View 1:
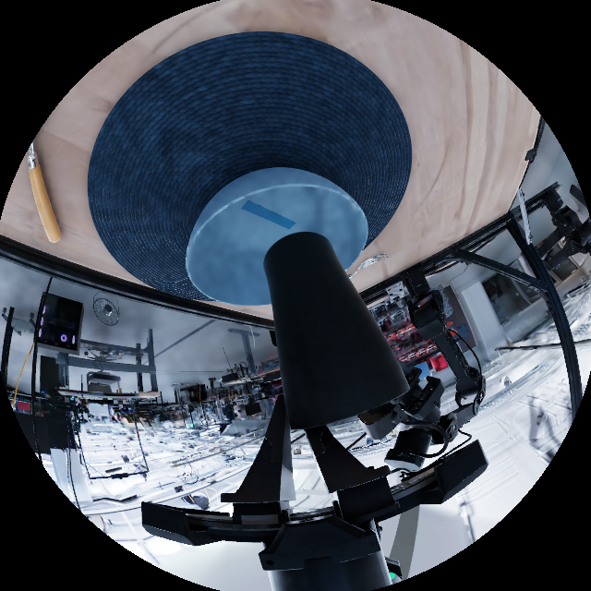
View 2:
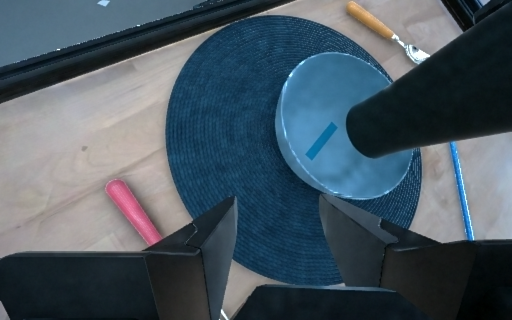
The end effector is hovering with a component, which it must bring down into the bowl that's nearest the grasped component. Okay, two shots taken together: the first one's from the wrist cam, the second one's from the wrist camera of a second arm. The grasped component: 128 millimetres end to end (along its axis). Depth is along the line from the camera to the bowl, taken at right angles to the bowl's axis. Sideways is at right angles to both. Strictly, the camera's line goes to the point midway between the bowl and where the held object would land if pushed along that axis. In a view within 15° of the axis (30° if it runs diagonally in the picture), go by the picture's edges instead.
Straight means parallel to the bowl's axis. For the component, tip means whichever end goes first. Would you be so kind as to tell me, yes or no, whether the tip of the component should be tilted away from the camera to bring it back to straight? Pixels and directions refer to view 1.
No
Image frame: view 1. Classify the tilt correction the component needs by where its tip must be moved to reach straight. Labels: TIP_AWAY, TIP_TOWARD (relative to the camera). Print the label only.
TIP_TOWARD
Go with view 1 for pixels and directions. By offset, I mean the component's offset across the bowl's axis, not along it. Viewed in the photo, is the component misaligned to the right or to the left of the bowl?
Right
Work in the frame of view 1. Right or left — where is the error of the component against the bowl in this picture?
Right
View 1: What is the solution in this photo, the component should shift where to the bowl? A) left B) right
A
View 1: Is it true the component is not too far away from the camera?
Yes
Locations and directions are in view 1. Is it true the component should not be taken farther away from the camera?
No
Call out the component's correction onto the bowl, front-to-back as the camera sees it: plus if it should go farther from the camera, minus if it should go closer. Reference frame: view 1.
+8.6 mm
